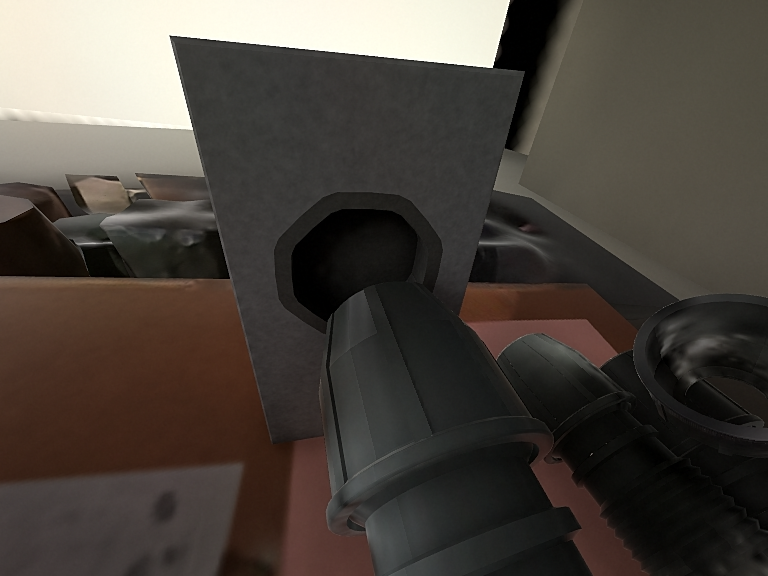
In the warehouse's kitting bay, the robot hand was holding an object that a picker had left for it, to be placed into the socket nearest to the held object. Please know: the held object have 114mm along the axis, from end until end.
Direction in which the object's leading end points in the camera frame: [-0.27, -0.65, 0.71]
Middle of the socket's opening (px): (362, 274)

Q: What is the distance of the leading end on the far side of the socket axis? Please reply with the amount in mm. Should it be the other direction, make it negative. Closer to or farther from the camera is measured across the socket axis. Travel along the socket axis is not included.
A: 12.7

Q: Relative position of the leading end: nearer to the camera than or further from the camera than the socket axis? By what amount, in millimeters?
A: Further, 12.7 mm

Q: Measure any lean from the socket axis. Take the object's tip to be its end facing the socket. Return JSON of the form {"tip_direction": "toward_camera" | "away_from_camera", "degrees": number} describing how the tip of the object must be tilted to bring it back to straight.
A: {"tip_direction": "away_from_camera", "degrees": 7.6}

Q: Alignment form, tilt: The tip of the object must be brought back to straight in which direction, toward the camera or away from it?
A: The tip must be brought back 7.6° away from the camera.
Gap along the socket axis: 9.5 mm
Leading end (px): (383, 322)
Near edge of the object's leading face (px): (371, 282)
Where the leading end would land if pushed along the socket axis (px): (377, 303)

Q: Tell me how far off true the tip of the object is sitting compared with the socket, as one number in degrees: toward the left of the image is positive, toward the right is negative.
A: 2.2°

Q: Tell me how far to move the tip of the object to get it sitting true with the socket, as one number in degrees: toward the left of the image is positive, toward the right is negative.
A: -2.2°
